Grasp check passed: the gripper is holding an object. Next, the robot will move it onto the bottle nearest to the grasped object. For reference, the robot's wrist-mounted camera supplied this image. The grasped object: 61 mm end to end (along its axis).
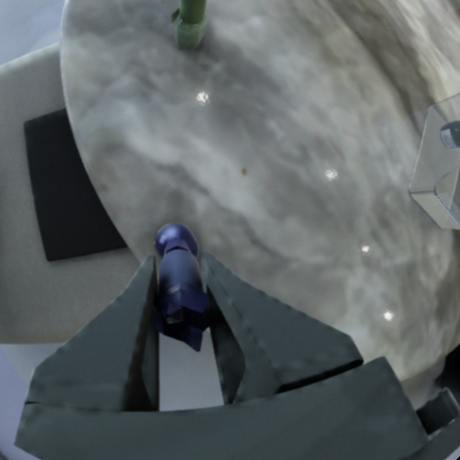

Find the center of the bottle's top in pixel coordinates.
(178, 260)

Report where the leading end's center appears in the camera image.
(179, 267)

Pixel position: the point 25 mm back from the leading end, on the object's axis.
(180, 287)

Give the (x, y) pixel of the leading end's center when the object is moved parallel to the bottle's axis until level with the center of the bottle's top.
(179, 266)

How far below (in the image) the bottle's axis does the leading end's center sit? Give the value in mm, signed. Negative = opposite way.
+3.3

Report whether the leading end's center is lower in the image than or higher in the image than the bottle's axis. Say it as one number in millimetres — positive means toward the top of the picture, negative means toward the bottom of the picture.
-3.3

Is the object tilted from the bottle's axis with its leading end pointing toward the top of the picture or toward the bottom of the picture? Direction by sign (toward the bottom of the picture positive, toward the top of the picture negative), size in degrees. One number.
-8

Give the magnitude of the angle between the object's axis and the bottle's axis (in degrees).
8
